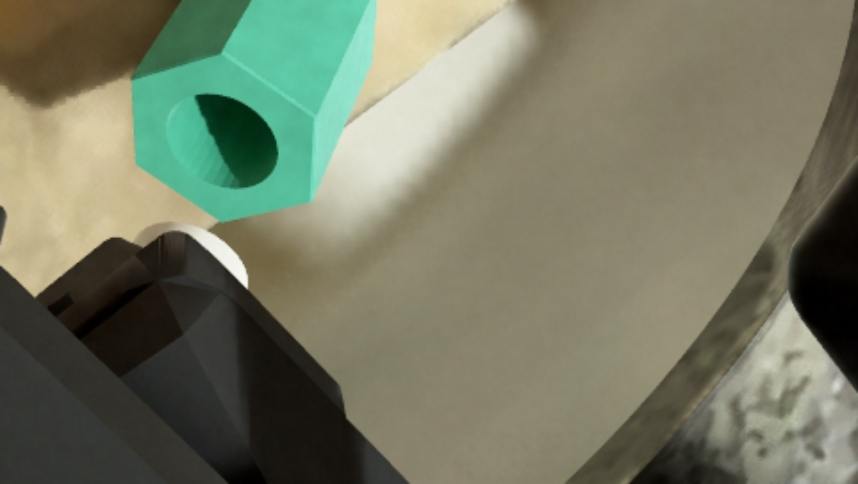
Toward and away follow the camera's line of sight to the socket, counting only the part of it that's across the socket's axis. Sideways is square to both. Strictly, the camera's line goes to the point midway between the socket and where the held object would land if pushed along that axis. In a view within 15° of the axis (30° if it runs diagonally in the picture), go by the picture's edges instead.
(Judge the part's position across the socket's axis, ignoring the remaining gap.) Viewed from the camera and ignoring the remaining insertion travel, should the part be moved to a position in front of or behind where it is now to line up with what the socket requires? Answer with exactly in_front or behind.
behind
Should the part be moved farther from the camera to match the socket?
Yes
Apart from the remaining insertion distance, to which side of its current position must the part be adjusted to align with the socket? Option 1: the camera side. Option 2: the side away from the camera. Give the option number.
2
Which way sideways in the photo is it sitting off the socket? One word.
right
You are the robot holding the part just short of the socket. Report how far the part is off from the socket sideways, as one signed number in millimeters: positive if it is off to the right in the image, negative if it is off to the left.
+4.3 mm
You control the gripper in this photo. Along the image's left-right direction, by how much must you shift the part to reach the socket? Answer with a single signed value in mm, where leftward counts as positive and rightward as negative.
+4.3 mm
